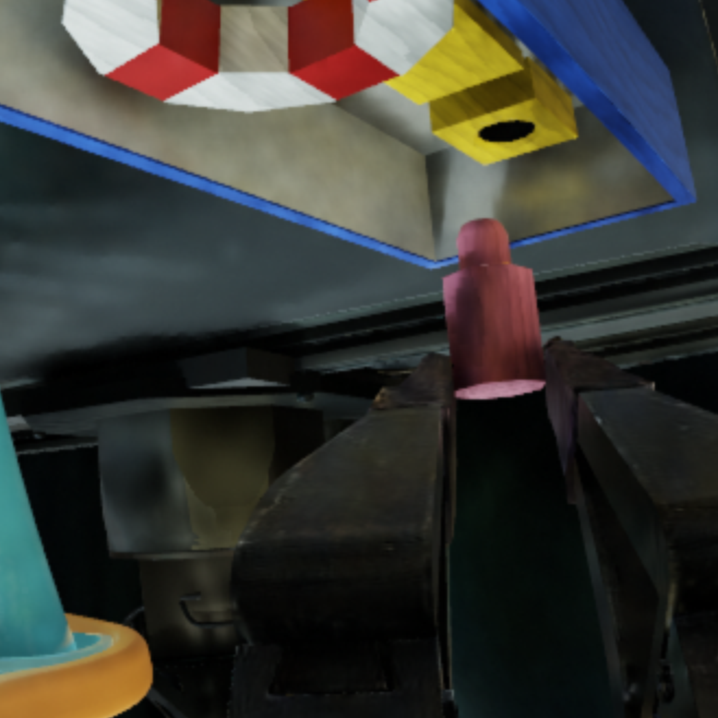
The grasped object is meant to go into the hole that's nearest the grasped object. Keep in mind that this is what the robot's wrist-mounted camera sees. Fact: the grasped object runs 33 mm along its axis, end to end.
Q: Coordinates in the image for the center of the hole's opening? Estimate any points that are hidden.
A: [507, 135]
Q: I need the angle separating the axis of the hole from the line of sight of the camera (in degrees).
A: 66
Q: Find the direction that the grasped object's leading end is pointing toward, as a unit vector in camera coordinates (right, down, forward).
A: [-0.11, -0.96, 0.27]
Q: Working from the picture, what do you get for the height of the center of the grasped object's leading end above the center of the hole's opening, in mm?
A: 16
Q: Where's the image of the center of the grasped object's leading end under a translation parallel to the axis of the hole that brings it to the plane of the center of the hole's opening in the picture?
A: [471, 150]
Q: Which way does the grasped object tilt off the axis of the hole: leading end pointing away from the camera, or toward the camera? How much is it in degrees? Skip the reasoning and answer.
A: 3° away
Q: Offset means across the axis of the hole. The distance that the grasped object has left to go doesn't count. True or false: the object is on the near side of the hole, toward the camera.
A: False
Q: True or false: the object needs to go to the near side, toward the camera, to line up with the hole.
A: True
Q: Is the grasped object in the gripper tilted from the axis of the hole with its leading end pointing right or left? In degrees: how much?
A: 0°
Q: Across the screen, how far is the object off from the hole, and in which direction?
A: 8 mm to the left
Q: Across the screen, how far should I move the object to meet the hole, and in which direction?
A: 8 mm to the right
